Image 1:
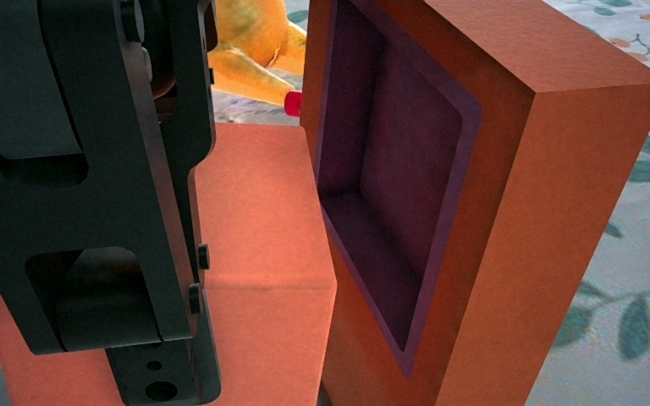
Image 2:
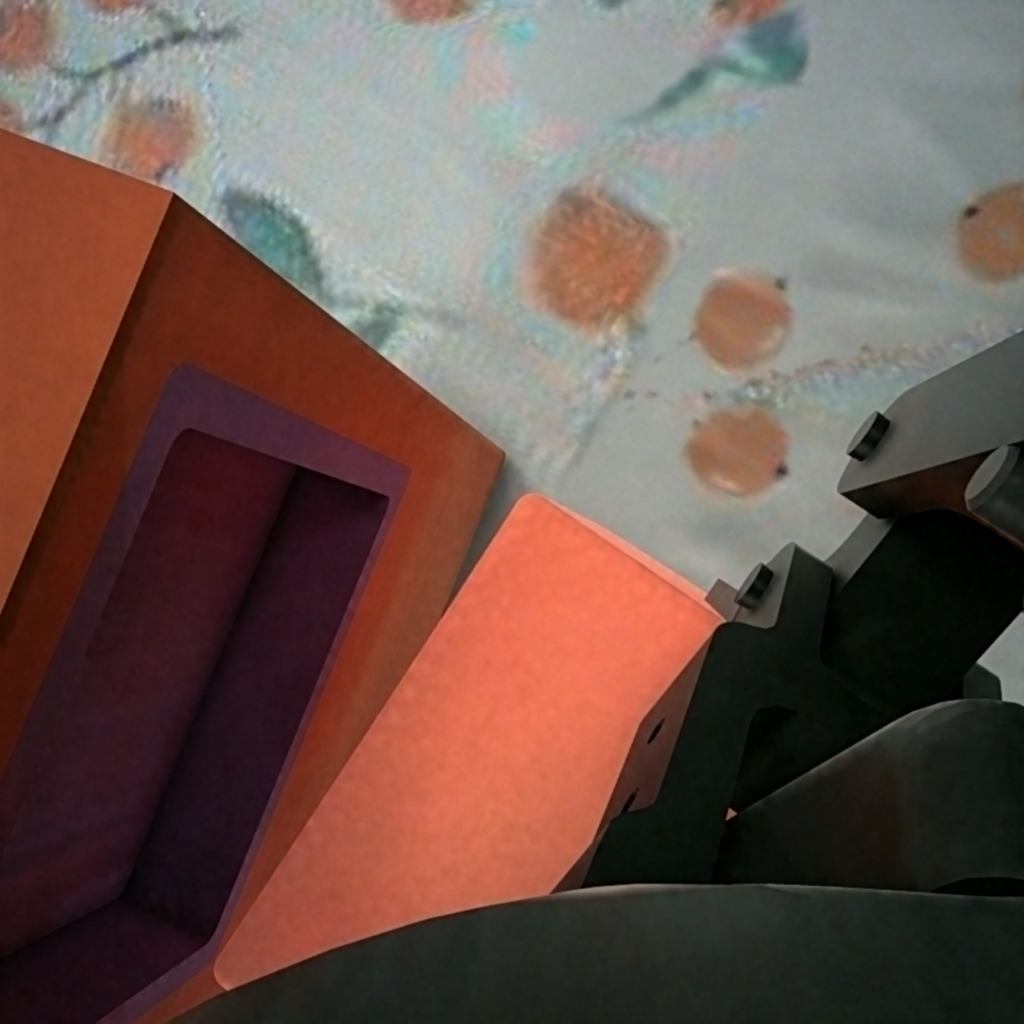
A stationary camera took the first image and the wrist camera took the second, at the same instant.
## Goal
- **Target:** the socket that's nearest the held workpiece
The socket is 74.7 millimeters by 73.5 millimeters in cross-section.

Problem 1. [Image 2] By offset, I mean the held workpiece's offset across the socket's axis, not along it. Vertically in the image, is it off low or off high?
High
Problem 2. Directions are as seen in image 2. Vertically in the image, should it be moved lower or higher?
Lower
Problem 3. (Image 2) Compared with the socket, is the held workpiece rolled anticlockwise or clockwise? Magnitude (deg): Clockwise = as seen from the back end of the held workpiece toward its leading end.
1 degree anticlockwise
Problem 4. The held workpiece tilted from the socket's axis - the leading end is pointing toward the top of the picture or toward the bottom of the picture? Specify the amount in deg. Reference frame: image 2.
12 degrees up
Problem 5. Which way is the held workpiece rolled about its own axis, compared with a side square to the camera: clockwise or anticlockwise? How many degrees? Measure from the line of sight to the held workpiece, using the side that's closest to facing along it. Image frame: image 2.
13 degrees anticlockwise
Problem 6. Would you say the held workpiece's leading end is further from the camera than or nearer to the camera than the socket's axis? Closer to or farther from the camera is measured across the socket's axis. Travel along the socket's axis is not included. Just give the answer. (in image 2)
Further
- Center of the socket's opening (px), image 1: (370,166)
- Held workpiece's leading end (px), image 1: (306,290)
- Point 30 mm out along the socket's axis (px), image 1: (265,178)
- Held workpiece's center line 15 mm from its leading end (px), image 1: (254,290)
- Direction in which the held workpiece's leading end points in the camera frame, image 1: [0.99, 0.02, 0.17]
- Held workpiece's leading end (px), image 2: (435,703)
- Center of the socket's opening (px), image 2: (199,749)
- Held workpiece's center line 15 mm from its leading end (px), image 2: (517,763)
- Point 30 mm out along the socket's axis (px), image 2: (417,852)
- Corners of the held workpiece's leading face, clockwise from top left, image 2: (522,485), (594,521), (379,844), (200,973)
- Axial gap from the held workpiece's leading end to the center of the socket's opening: 19.4 mm
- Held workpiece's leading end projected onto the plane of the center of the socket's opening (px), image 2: (321,653)
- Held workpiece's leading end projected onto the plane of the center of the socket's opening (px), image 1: (369,279)
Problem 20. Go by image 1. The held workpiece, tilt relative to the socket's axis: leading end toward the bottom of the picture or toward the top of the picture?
Down
